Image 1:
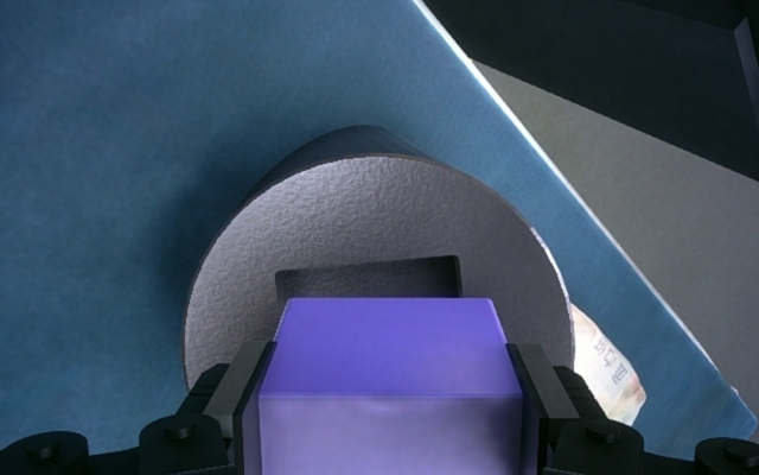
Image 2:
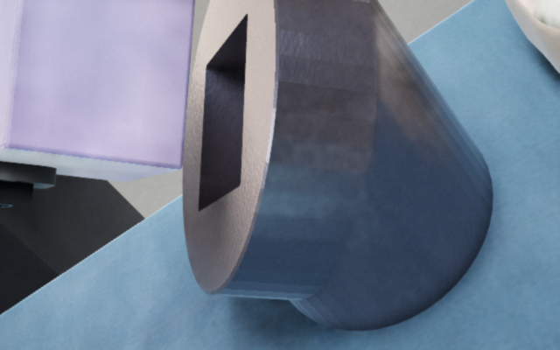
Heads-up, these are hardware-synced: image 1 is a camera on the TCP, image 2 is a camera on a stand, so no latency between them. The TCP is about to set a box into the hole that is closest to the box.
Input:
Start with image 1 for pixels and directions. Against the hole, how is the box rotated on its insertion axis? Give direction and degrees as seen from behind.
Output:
Clockwise 5°
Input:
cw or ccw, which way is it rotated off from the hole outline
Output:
cw
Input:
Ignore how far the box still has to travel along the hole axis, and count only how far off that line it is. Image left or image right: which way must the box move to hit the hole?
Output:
Image left
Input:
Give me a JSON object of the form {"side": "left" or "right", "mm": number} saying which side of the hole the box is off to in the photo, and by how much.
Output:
{"side": "right", "mm": 4.5}
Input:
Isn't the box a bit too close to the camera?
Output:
No
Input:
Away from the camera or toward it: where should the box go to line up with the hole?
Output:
Toward it
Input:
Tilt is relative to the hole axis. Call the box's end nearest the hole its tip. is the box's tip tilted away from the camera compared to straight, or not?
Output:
no
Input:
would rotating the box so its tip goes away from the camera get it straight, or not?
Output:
yes
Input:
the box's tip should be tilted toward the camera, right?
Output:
no
